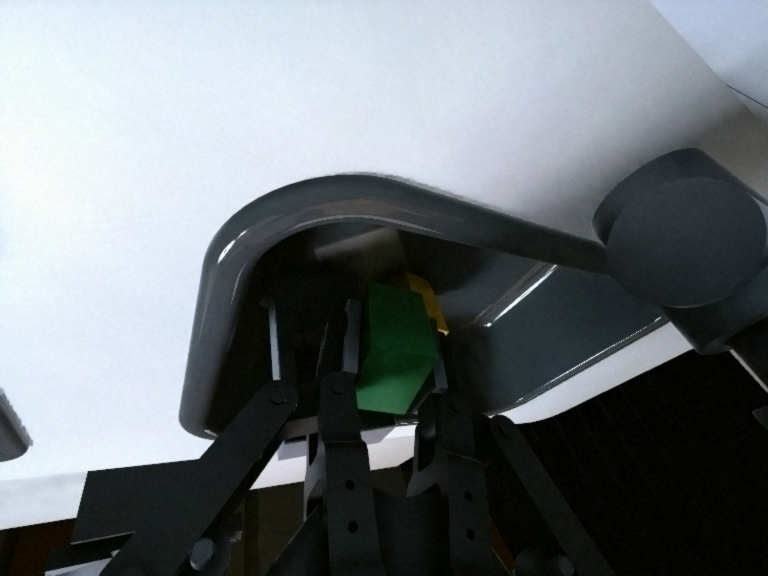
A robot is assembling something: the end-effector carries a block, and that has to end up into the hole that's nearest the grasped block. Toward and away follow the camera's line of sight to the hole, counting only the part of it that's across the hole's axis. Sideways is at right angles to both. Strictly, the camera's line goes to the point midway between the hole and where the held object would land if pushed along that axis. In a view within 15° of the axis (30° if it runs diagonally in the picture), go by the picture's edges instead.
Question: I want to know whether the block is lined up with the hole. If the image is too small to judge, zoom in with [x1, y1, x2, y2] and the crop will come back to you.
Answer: [270, 210, 550, 490]
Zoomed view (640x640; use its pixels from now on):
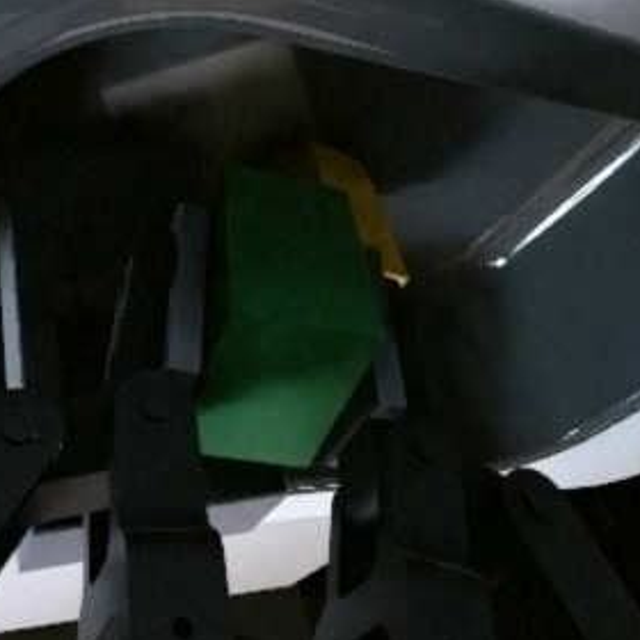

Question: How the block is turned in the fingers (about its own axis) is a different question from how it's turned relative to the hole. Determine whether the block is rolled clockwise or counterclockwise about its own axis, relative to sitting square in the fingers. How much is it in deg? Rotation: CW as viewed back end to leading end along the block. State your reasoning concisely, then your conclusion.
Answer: Across its leading end, its midline runs from (171, 365) to (296, 384)
Square in the fingers, that would run from (171, 363) to (296, 385)
So it's rolled about 1° counterclockwise
Final answer: 1 degree counterclockwise

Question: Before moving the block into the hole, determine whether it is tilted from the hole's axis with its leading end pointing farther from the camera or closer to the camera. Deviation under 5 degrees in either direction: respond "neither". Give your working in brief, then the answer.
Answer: If it were straight, the block would be seen about 32° from end-on
It's seen about 43° from end-on
Its back end leans 43 - 32 = 11° farther from the camera, so its leading end points closer to the camera
Final answer: closer

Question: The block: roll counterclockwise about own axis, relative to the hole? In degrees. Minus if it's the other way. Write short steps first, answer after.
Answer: Across its leading end, its midline runs from (171, 365) to (296, 384)
Matched to the hole, that would run from (173, 378) to (292, 371)
So it's rolled about 14° clockwise
Final answer: -14

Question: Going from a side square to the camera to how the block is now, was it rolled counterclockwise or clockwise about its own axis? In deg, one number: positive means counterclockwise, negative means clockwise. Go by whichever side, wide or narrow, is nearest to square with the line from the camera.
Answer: 23

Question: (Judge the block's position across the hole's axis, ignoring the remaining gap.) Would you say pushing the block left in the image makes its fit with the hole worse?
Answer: No
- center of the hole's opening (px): (132, 366)
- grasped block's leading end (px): (234, 374)
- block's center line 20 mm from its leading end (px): (267, 307)
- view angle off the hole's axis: 29 degrees
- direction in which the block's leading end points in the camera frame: [-0.32, 0.77, 0.56]
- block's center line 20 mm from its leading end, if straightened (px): (267, 325)
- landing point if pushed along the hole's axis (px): (223, 392)
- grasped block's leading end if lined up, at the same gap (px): (141, 347)
